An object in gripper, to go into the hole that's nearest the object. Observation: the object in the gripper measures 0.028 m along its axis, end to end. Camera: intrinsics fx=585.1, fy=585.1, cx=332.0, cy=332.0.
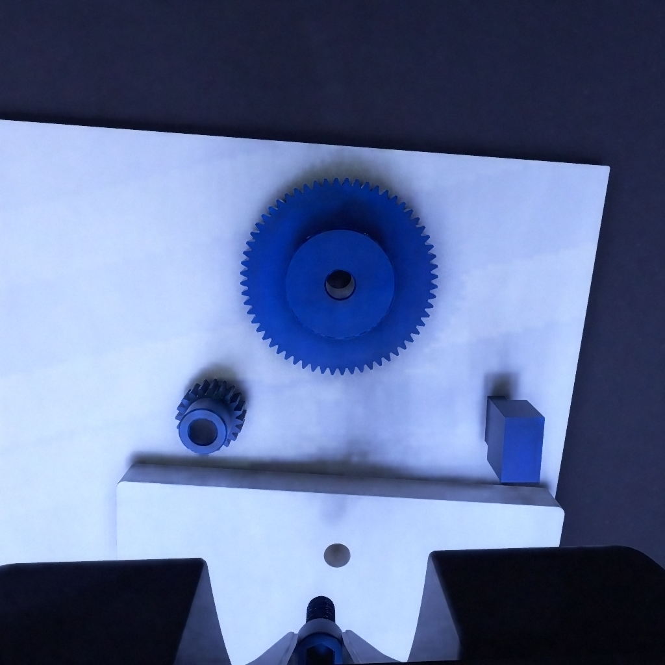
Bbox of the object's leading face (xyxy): [306, 594, 334, 623]
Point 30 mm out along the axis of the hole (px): [339, 616]
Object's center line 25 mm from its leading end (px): [320, 652]
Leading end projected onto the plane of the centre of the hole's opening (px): [321, 547]
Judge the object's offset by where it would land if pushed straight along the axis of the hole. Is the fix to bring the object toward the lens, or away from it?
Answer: Away from the lens, 3.3 mm.
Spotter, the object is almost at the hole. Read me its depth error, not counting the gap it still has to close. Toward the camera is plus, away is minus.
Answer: +3.3 mm
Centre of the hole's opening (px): [337, 555]
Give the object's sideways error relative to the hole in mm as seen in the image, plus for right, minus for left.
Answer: -5.3 mm
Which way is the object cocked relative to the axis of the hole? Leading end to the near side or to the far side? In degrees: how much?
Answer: Far side, 15 deg
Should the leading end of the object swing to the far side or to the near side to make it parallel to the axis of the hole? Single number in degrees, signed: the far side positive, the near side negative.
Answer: -15
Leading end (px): [320, 609]
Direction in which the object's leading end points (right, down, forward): [-0.01, 0.05, 1.00]
